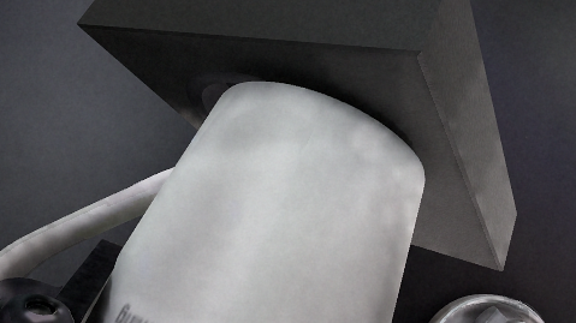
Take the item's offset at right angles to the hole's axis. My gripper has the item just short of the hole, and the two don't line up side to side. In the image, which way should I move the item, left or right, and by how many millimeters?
Left, 9.9 mm
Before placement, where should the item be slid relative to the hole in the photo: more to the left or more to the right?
It should be slid more to the left.
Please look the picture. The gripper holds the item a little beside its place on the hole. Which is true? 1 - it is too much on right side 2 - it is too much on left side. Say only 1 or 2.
1
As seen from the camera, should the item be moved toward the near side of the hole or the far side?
far
